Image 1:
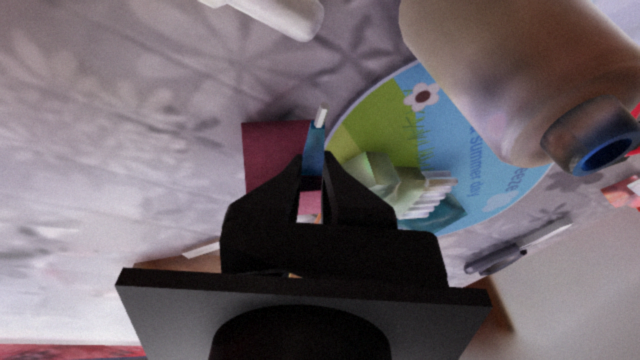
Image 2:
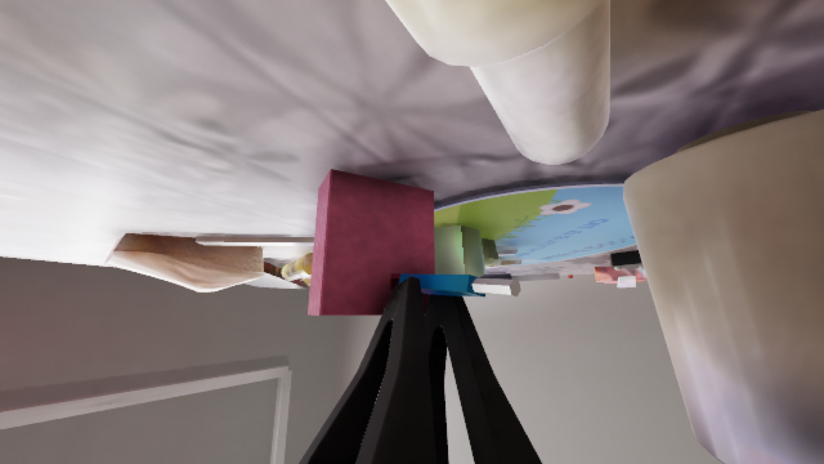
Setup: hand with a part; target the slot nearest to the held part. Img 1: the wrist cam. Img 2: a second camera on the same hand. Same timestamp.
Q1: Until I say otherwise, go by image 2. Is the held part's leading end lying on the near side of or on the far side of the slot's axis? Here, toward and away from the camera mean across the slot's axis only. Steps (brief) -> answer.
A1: Image 2: leading end at [414, 284], slot at [407, 281]
Image 1: leading end at [311, 172], slot at [306, 172]
Let g be the gap along the axis, d the offset away from image 2's camera, and s the offset downward in image 2
s ≈ 1.4 mm
In image 2 it looks 2.5 mm out along the axis: 0.46 g + 0.89 d - 0.01 s = 2.5
In image 1 it looks 2.8 mm across the axis (right is positive): 0.9 d + 0.43 s = 2.8
Solving: g = 0.7 mm, d = 2.4 mm
Final answer: far side

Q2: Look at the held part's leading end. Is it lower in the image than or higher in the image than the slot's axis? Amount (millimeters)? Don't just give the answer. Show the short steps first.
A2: Leading end at [414, 284], slot at [407, 281]
Gap along the axis ≈ 0.8 mm
Pushed straight in, it lands at [413, 284]
Its miss has a component of 3.6 px toward the bottom of the picture
Scale that way ≈ 2.57 px/mm
Offset = 3.6 / 2.57 = 1.4 mm
Final answer: 1.4 mm lower

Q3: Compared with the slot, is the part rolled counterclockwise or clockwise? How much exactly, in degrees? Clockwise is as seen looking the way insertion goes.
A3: 11° clockwise

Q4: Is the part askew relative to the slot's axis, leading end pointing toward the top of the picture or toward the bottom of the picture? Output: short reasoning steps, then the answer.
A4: Leading end at [414, 284]
50 mm back along its center line: [505, 287]
If it were straight, that would be at [506, 269]
The difference has a component of 17.6 px toward the bottom of the picture
At about 4.01 px/mm, that's 17.6 / 4.01 = 4.4 mm
Its rear end leans asin(4.4 / 50) = 5° that way, so its leading end points toward the top of the picture
Final answer: up

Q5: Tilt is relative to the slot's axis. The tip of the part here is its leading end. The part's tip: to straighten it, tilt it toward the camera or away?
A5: Toward, by 2°.
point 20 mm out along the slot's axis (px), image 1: [309, 147]
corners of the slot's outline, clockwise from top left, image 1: [292, 169], [318, 167], [320, 175], [293, 177]
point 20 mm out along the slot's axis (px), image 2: [434, 276]
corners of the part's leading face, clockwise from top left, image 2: [400, 273], [429, 282], [427, 294], [397, 286]
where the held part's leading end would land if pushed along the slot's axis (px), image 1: [311, 173]
